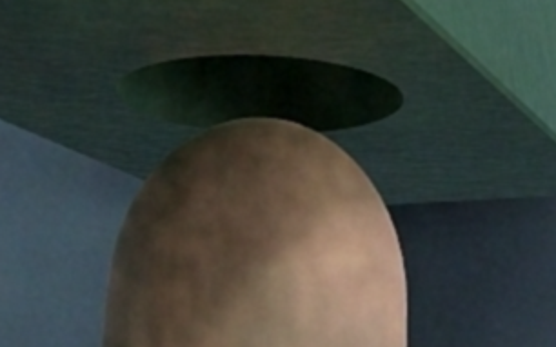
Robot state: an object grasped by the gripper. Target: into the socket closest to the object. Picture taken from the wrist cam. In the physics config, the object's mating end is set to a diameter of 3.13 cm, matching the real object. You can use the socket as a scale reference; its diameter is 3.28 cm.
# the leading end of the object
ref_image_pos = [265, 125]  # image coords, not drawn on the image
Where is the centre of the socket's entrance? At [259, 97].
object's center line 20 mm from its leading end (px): [255, 306]
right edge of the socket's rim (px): [403, 103]
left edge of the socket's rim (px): [116, 92]
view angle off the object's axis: 69°
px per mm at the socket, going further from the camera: 2.4
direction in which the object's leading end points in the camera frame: [0.06, -0.87, 0.49]
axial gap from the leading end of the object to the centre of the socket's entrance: 4 mm
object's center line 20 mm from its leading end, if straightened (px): [258, 310]
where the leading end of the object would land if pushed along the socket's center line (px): [266, 89]
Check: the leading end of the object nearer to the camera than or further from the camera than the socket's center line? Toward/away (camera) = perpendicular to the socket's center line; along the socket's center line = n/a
nearer
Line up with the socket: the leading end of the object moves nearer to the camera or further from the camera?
further
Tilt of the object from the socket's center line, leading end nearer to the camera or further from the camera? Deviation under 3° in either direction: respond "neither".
further
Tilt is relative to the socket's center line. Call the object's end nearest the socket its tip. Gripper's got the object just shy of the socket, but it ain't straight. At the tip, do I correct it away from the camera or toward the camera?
Toward
